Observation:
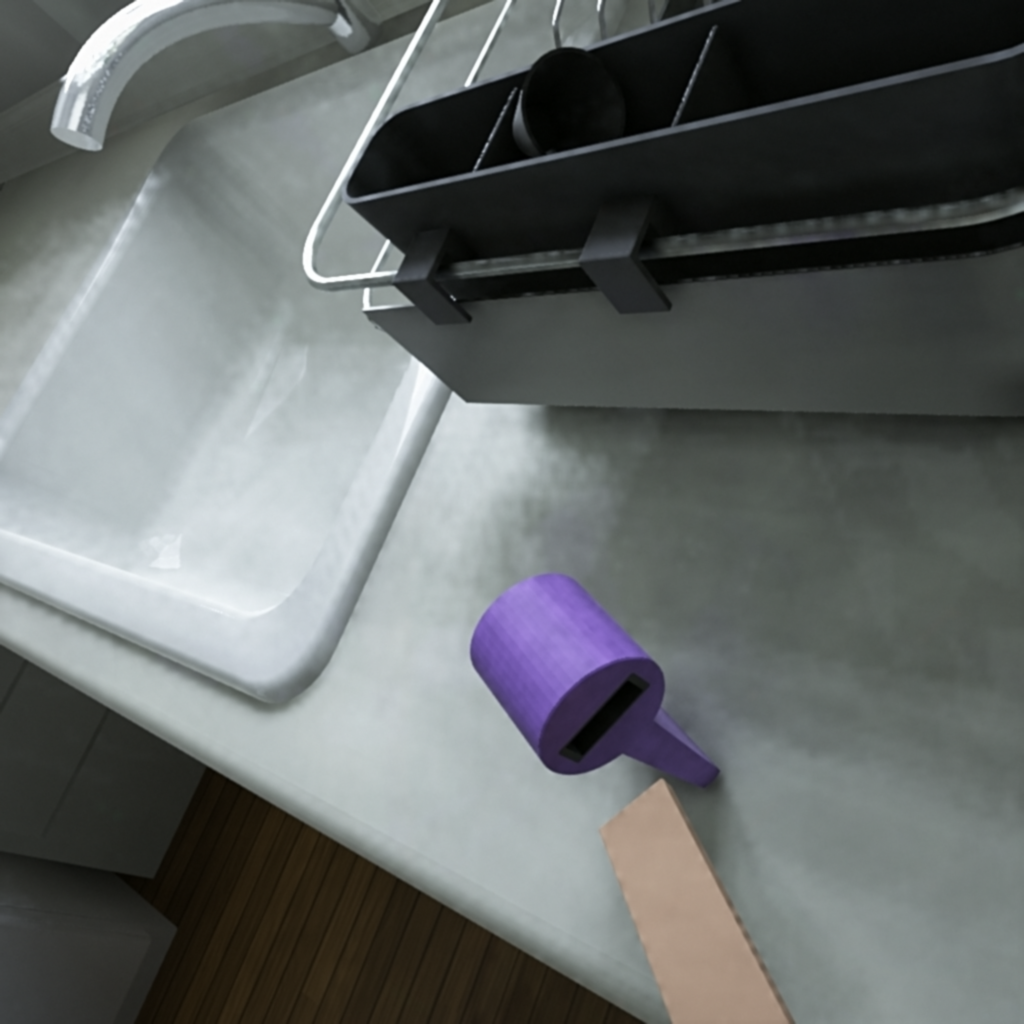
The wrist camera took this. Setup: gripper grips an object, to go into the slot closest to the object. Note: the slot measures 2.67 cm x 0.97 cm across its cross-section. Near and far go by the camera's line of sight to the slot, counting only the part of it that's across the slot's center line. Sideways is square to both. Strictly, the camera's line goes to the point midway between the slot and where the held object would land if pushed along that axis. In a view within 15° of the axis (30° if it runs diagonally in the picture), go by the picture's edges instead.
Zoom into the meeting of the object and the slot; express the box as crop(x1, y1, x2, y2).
crop(470, 570, 920, 1020)
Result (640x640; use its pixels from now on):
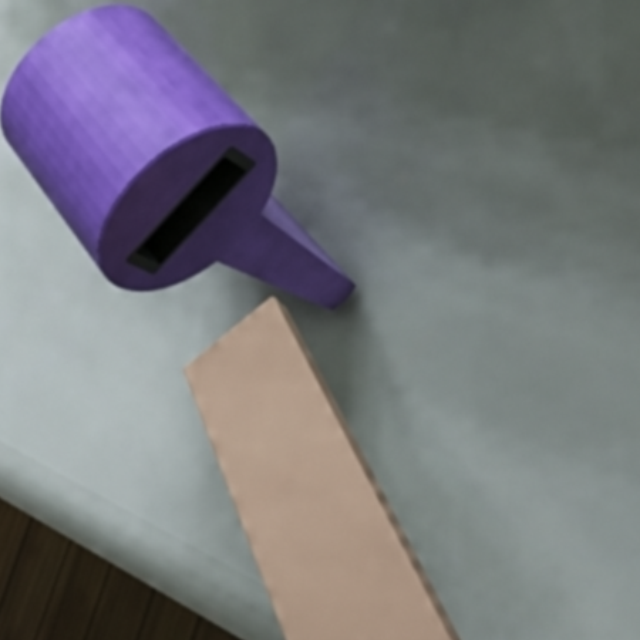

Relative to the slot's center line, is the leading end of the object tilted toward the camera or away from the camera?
away

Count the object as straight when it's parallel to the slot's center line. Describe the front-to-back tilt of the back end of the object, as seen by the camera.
Leaning toward the camera

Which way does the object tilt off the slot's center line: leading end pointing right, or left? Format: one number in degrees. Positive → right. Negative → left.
10

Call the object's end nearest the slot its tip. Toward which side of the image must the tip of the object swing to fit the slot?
Left

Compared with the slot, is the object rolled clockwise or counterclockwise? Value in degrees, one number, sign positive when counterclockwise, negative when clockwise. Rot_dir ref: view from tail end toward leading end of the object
-4

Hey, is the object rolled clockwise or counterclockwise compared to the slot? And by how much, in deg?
4° clockwise

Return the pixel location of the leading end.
(234, 339)

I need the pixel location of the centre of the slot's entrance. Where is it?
(191, 211)

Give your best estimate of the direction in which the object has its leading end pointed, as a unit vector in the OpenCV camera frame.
[-0.17, -0.36, 0.92]

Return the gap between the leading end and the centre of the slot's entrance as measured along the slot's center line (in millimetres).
29.2

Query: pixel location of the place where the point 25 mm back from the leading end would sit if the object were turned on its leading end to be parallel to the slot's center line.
(320, 447)

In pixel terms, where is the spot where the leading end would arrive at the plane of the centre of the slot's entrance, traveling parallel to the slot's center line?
(150, 232)
